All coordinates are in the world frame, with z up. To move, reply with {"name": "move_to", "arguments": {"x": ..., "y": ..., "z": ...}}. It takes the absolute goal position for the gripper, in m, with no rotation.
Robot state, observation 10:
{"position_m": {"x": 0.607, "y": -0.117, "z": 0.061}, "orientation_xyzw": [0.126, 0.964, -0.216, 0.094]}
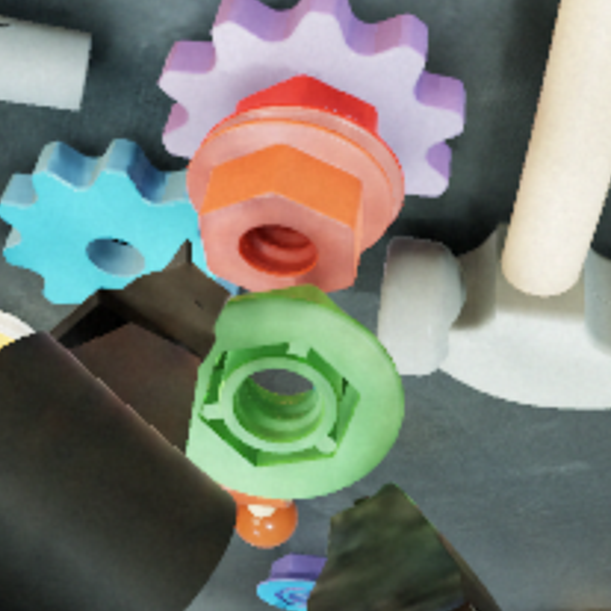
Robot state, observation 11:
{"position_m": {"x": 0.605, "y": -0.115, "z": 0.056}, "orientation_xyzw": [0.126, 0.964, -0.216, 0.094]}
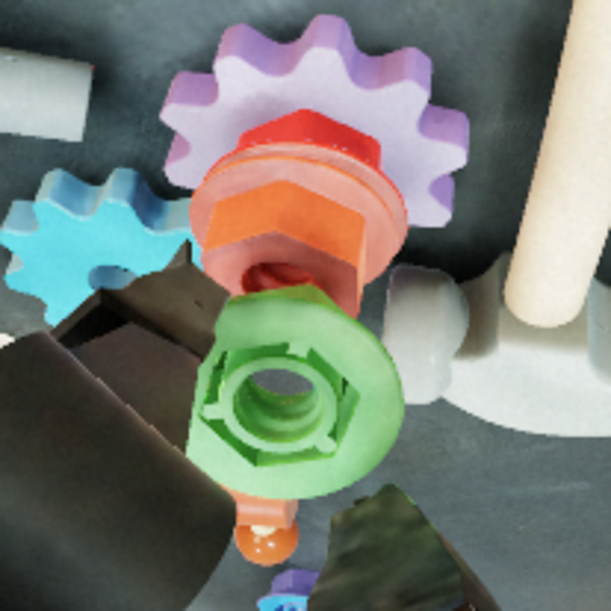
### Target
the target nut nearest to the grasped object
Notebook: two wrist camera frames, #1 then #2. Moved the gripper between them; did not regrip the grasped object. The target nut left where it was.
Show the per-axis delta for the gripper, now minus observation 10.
{"x": -0.002, "y": 0.002, "z": -0.005}
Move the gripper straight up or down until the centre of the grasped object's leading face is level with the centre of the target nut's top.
{"name": "move_to", "arguments": {"x": 0.605, "y": -0.115, "z": 0.043}}
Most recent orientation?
[0.126, 0.964, -0.216, 0.094]
